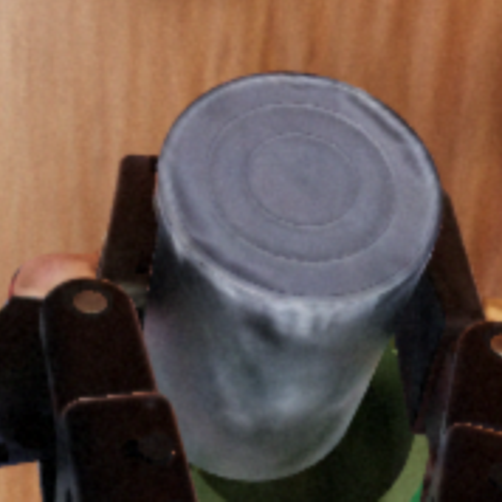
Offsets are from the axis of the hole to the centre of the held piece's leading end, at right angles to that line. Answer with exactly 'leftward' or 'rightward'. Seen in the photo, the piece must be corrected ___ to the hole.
rightward
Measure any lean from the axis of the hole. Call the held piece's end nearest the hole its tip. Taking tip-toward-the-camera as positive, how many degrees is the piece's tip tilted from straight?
1.6 degrees
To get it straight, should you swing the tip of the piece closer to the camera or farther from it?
farther
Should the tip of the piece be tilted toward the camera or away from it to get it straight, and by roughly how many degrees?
Away from the camera, 1.6°
